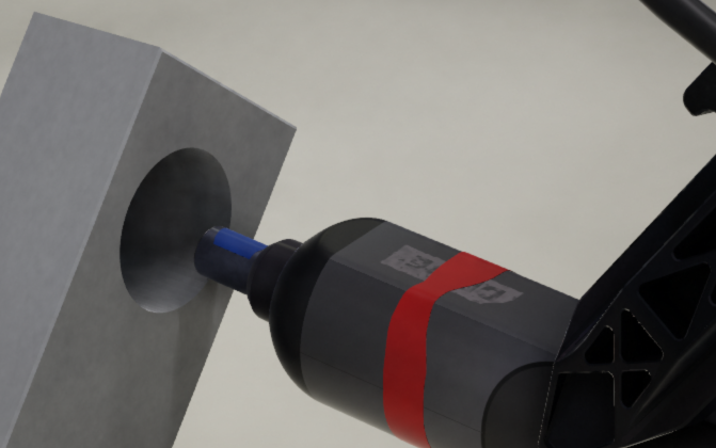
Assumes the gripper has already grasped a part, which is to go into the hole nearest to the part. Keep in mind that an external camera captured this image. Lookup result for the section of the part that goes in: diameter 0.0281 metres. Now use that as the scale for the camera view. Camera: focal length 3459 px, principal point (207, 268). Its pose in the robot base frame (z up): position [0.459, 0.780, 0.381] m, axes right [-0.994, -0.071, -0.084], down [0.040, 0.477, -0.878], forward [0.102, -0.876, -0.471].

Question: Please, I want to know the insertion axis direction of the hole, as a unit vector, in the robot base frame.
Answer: [0.80, -0.59, 0.00]
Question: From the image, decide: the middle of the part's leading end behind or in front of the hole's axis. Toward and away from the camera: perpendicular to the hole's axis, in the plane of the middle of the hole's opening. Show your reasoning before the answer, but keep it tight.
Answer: Leading end at (210, 250), hole at (176, 230)
Gap along the axis ≈ 2.0 mm
Pushed straight in, it lands at (202, 247)
Its miss has a component of 29.9 px away from the viewer
Scale that way ≈ 3.16 px/mm
Offset = 29.9 / 3.16 = 9.5 mm
=> behind
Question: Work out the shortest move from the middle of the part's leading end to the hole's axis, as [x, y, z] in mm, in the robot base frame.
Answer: [4.0, 5.4, 6.8]
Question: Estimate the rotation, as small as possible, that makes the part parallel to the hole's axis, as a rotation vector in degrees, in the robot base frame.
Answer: [3, 4, 0]
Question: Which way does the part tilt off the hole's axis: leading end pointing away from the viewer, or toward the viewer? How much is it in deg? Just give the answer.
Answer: toward, 3°
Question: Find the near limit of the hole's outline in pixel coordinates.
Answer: (125, 213)
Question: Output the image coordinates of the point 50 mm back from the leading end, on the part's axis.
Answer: (415, 338)
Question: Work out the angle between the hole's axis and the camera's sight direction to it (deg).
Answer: 52°
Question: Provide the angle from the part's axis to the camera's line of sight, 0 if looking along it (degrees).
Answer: 56°
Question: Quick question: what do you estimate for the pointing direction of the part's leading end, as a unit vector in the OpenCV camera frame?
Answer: [-0.76, -0.33, 0.56]
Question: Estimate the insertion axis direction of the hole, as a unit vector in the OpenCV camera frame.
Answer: [-0.76, -0.25, 0.60]
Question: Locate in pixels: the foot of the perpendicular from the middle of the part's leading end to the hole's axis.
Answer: (184, 233)
